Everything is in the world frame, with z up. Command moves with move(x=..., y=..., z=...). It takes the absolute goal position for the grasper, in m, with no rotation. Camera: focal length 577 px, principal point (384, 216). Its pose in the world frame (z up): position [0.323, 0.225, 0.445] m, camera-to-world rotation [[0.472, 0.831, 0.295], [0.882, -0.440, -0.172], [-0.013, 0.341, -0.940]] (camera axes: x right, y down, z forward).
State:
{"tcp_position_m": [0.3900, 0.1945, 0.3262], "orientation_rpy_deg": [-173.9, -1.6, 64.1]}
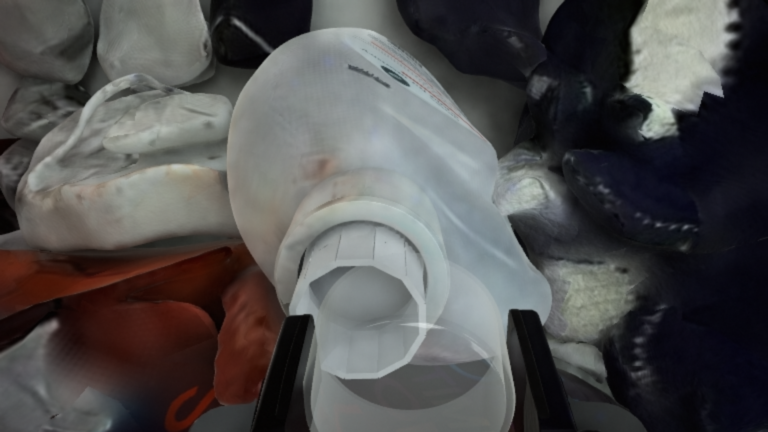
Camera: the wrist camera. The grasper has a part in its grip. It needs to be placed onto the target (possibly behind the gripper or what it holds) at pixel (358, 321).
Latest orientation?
[-173.9, -1.6, 64.1]

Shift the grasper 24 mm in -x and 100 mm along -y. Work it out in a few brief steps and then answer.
Now at [0.3900, 0.1945, 0.3262]
Move by [-0.0240, -0.1000, 0.0000]
x: 0.3900 - 0.0240 = 0.3660
y: 0.1945 - 0.1000 = 0.0945
z: 0.3262 + 0.0000 = 0.3262
=> move(x=0.3660, y=0.0945, z=0.3262)

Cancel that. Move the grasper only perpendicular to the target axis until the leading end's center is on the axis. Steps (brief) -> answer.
Now at [0.3900, 0.1945, 0.3262]
Move by [0.0014, -0.0163, 0.0000]
x: 0.3900 + 0.0014 = 0.3914
y: 0.1945 - 0.0163 = 0.1782
z: 0.3262 + 0.0000 = 0.3262
=> move(x=0.3914, y=0.1782, z=0.3262)
